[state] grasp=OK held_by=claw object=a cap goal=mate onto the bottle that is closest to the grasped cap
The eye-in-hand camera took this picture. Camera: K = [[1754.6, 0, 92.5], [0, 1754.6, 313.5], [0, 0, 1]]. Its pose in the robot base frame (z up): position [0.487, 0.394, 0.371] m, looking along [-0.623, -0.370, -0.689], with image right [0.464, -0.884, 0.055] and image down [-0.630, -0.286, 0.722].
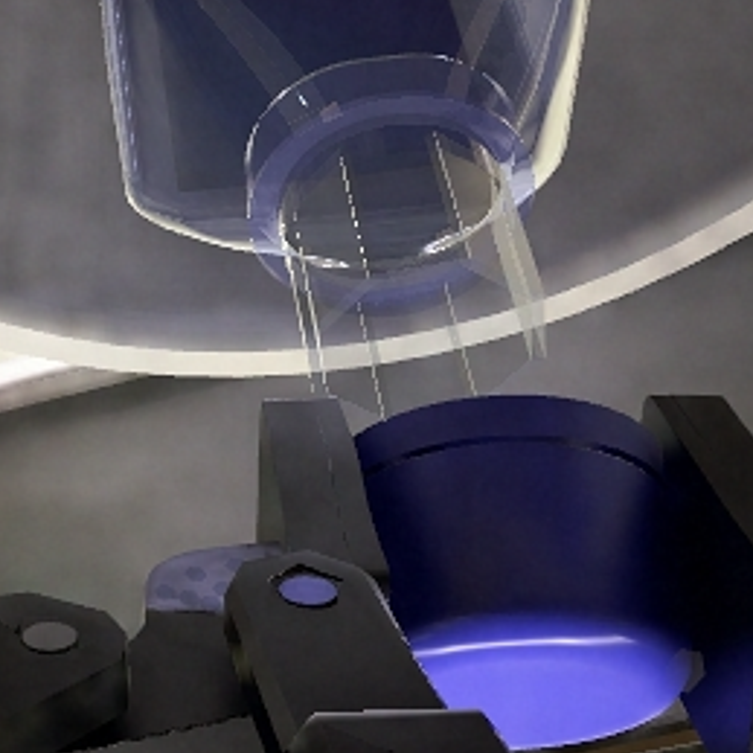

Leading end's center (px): (490, 476)
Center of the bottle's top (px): (426, 347)
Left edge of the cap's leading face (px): (325, 494)
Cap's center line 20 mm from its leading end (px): (512, 677)
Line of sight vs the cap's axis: 64°
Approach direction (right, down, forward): [-0.06, -0.72, 0.69]
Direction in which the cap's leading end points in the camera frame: [0.02, -0.85, 0.53]
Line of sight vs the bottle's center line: 49°

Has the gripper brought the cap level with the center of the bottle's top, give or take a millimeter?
No
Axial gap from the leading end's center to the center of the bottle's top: 0.019 m
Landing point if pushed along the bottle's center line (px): (451, 330)
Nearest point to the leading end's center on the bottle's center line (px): (463, 492)

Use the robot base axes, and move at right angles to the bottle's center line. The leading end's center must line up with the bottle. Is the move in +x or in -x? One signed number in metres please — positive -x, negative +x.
0.003

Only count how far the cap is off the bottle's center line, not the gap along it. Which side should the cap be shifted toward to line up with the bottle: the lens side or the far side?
the far side

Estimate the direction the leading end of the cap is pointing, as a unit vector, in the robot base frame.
[0.21, 0.03, -0.98]

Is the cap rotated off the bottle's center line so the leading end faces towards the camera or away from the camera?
Towards

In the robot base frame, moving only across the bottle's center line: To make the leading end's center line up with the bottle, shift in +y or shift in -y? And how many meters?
+y, 0.001 m

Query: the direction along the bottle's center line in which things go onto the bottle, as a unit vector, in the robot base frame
[0.00, 0.00, -1.00]

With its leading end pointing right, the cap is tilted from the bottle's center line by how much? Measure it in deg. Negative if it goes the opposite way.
8

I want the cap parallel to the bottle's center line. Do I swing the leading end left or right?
Left
